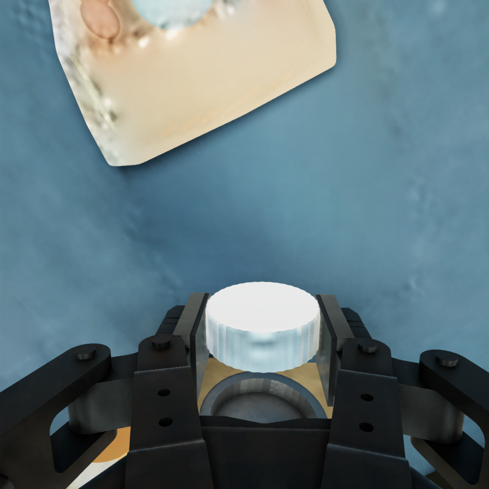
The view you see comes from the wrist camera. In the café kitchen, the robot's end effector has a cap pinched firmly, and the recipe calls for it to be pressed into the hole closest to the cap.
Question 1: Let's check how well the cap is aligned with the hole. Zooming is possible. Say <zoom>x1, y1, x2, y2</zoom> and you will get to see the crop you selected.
<zoom>90, 239, 340, 489</zoom>
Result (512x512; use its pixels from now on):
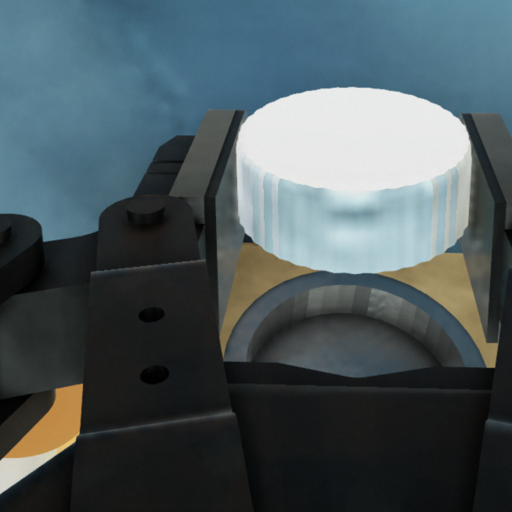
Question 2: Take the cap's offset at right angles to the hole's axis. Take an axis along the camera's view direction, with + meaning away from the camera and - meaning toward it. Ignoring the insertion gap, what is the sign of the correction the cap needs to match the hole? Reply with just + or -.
-
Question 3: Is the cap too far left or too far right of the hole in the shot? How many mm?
Left, 6.2 mm
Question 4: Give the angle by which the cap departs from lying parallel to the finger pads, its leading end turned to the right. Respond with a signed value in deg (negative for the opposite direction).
0
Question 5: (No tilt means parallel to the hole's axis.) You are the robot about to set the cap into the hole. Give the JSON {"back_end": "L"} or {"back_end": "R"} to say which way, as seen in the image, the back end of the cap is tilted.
{"back_end": "L"}
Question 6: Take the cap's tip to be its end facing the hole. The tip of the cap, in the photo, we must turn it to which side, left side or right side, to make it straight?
left
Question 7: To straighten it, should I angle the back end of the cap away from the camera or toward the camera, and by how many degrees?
Toward the camera, 11 degrees
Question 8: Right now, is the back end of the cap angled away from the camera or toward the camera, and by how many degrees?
Away from the camera, 11 degrees
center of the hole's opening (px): (357, 372)
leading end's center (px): (352, 206)
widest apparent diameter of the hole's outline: 230 px
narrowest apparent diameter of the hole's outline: 192 px
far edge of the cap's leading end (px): (367, 153)
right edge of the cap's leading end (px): (469, 215)
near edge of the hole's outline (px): (340, 479)
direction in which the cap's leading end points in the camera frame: [0.00, 0.95, 0.31]
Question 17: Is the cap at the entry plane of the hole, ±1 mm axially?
no
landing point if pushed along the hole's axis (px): (327, 354)
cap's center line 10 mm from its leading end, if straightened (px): (360, 161)
